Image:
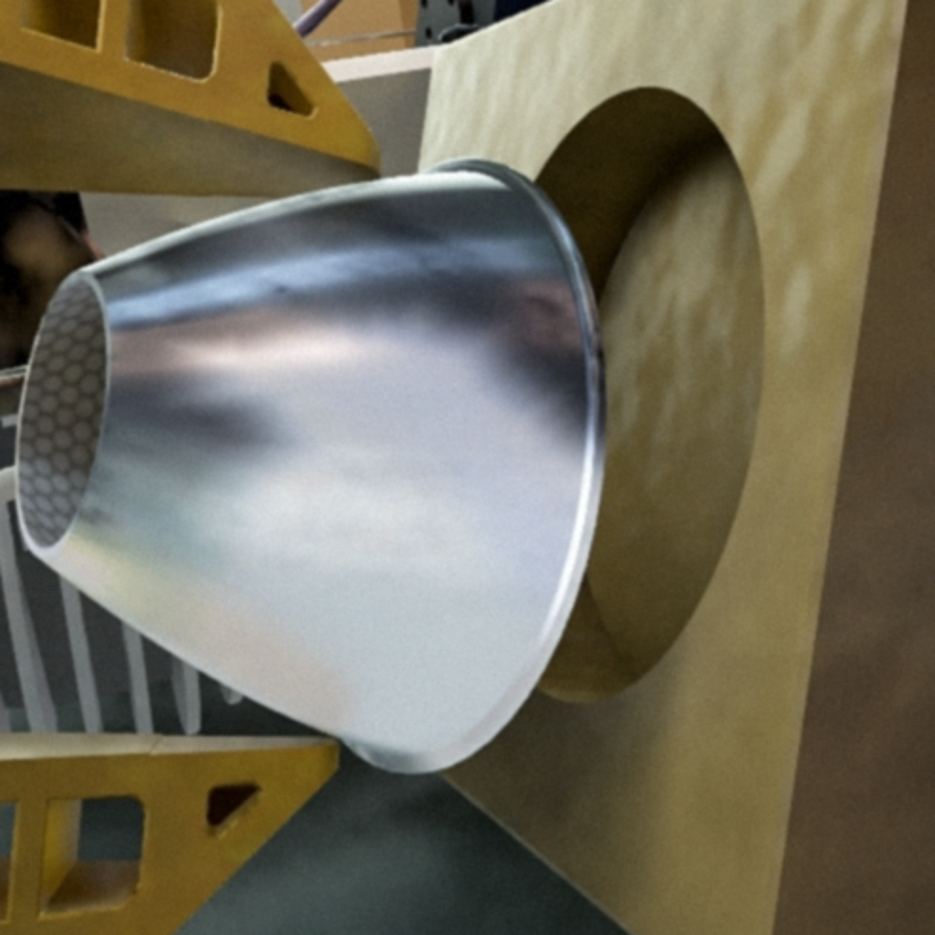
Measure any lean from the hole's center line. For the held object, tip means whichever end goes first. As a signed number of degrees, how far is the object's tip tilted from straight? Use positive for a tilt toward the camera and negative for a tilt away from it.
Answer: -9.4°
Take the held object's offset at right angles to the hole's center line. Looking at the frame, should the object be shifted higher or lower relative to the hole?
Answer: Higher
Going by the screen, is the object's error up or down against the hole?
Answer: The error is down on the screen.
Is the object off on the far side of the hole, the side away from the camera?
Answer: Yes
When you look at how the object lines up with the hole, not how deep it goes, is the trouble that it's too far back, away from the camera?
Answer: Yes
